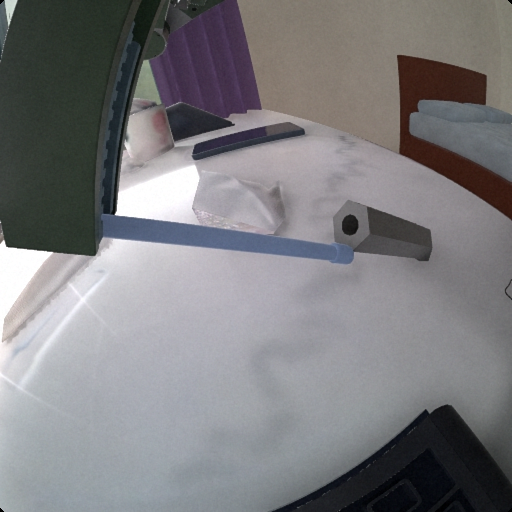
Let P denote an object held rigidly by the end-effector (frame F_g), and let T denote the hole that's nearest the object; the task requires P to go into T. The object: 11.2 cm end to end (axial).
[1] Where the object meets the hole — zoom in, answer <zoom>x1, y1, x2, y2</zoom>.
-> <zoom>260, 190, 390, 320</zoom>
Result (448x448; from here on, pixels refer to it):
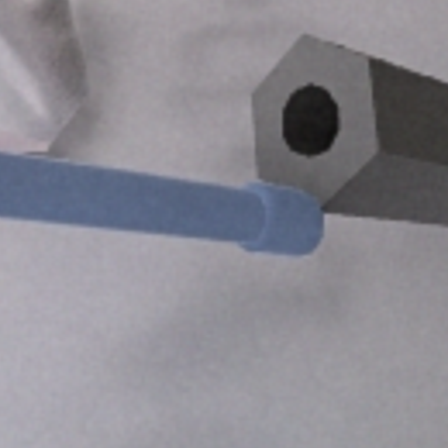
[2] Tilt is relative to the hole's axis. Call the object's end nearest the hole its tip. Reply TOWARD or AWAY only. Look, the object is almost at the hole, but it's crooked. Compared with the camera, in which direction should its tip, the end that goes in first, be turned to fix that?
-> AWAY
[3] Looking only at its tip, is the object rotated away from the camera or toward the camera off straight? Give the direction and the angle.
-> Toward the camera, 5°
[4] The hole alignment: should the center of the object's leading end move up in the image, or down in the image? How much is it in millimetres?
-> up, 10.7 mm
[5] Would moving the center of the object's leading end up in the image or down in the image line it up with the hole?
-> up
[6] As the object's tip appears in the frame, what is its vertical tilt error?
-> Tip tilted down
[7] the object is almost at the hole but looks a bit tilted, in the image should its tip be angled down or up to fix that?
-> its tip should be angled up.
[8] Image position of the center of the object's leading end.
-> (303, 224)
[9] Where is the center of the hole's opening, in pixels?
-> (310, 120)
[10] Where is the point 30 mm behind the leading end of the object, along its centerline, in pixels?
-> (49, 184)
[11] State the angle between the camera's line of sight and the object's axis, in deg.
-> 44°
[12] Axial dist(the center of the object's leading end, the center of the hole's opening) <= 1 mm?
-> yes
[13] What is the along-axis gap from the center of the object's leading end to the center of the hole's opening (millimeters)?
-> 0.9 mm
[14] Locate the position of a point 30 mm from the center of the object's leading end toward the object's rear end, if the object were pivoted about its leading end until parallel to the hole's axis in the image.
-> (62, 205)
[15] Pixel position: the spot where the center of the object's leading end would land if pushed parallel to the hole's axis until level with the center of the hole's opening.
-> (308, 224)
